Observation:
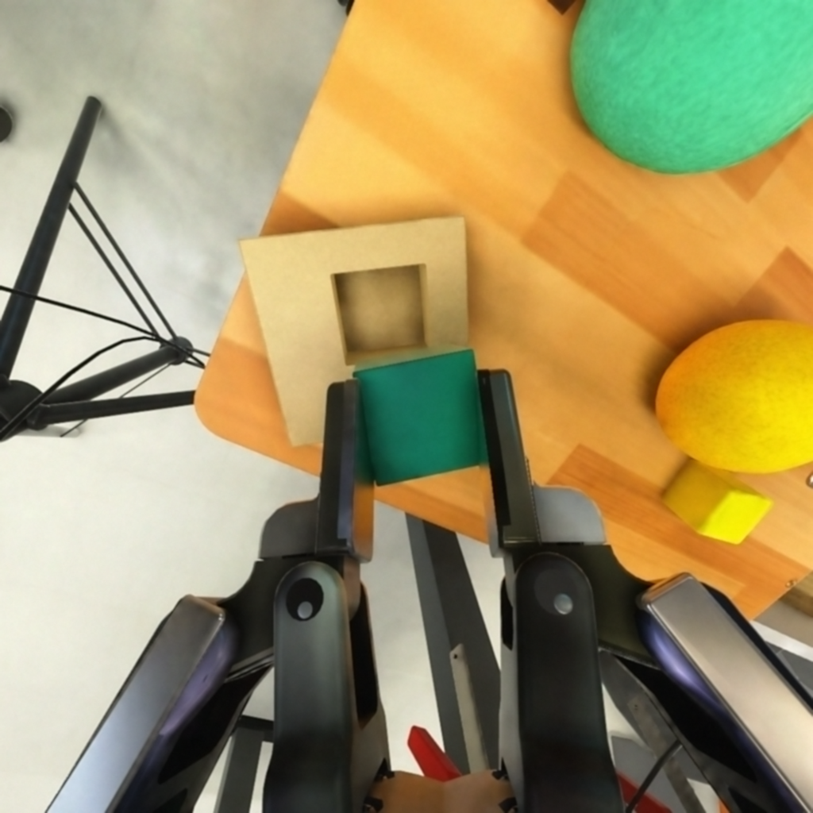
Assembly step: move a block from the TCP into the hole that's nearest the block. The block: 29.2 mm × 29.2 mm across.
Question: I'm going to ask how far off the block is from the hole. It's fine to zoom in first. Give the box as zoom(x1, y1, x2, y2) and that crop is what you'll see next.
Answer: zoom(270, 220, 560, 510)
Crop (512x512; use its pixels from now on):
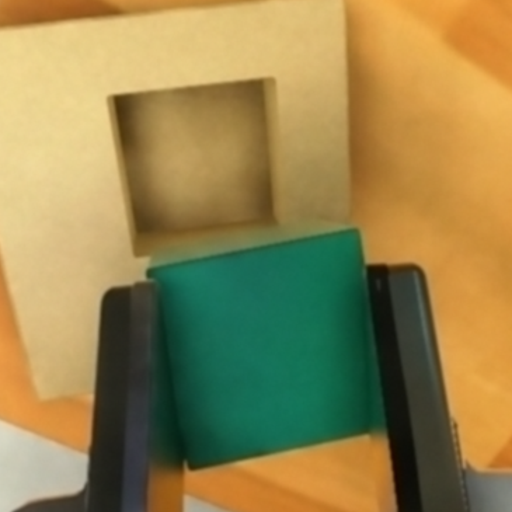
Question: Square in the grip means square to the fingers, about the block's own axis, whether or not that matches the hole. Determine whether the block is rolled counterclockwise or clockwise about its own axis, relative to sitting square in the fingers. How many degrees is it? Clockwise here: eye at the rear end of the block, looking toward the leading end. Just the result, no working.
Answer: counterclockwise, 5°
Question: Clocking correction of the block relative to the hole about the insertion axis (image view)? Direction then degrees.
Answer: CW 4 deg
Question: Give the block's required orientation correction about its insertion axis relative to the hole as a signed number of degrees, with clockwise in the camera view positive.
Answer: 4°
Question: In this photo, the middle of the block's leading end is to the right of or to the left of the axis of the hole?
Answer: right
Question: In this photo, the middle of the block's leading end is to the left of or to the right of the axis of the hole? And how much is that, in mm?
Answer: right, 0.7 mm
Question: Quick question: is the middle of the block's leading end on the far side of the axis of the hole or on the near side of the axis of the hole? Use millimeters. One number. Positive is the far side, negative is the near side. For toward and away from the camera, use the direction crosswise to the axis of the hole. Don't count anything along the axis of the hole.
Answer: 21.9
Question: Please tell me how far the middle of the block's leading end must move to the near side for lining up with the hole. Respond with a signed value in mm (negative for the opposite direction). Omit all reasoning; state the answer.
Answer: 21.9
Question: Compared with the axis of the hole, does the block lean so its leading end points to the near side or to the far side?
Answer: far side
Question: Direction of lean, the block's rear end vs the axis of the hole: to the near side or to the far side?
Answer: near side
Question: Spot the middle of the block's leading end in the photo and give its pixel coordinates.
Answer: (250, 315)
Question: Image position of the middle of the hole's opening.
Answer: (201, 171)
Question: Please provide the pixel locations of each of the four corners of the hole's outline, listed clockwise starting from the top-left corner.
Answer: (105, 95), (275, 75), (287, 238), (133, 258)
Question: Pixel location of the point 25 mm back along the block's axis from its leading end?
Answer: (268, 346)
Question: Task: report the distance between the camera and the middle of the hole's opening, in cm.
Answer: 13.7 cm
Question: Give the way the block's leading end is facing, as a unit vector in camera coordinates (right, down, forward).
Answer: [-0.09, -0.20, 0.98]
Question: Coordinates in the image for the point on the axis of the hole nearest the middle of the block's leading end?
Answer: (210, 199)
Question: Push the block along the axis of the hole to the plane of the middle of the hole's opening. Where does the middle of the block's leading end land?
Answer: (236, 271)
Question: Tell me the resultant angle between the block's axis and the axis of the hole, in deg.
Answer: 13°
